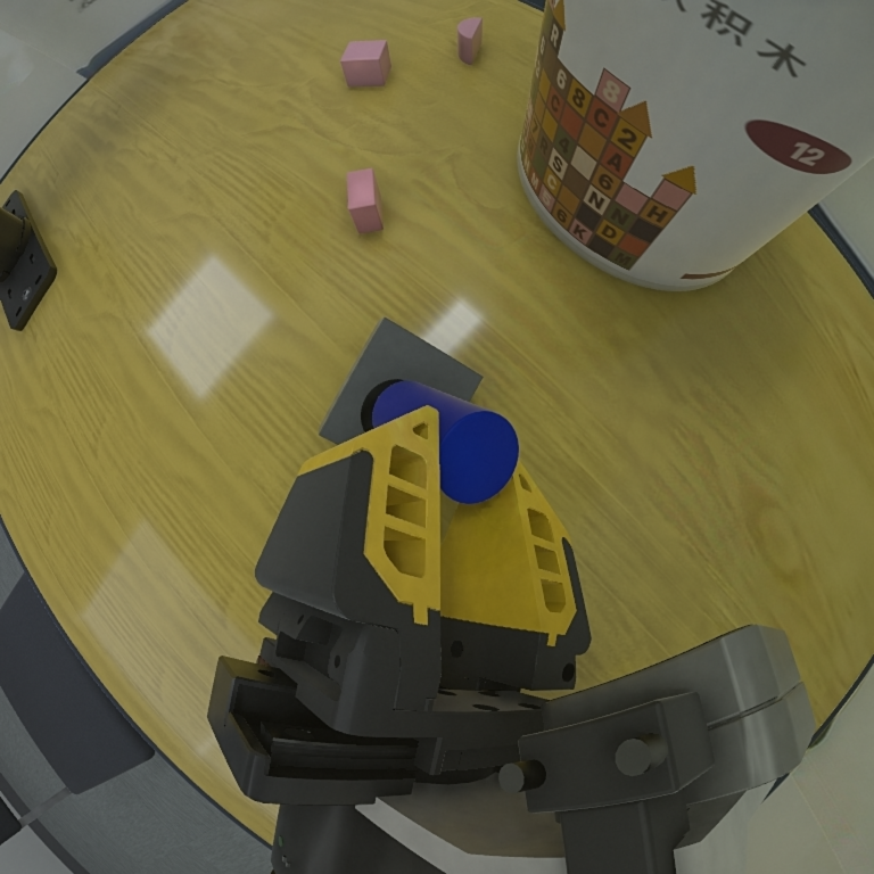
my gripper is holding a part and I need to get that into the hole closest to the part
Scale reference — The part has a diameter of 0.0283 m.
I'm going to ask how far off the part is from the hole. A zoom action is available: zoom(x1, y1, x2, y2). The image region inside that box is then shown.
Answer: zoom(310, 340, 490, 520)
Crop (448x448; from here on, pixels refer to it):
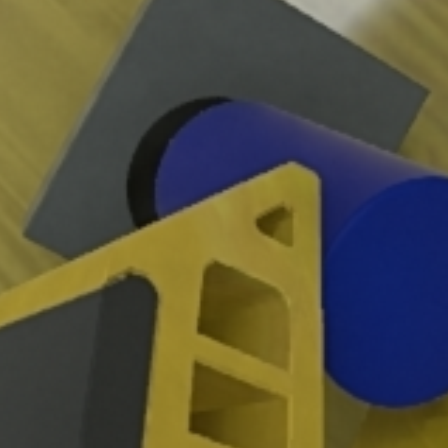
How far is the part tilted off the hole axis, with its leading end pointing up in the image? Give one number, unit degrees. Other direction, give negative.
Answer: +7
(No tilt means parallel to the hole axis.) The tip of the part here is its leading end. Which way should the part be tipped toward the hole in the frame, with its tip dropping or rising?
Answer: dropping
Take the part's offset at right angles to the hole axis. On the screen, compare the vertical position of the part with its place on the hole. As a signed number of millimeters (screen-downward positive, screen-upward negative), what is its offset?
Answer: -2 mm
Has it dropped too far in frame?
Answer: No
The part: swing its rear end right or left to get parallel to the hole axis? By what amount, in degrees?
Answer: left, 11°
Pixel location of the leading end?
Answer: [236, 186]
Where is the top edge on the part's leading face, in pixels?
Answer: [239, 99]
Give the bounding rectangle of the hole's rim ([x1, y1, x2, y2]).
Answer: [127, 97, 303, 275]
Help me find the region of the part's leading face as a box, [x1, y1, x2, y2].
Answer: [153, 99, 315, 271]
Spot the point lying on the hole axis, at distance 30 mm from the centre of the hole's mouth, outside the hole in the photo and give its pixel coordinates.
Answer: [249, 210]
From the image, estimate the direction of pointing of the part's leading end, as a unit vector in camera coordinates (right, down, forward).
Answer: [-0.44, -0.26, 0.86]
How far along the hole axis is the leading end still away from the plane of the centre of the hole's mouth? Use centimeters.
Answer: Hard to tell from nearly end-on: roughly 0 to 2 cm. A side view would settle it.
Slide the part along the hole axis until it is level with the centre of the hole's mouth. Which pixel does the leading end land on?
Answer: [222, 178]
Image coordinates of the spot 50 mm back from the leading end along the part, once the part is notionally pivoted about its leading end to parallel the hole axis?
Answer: [313, 234]
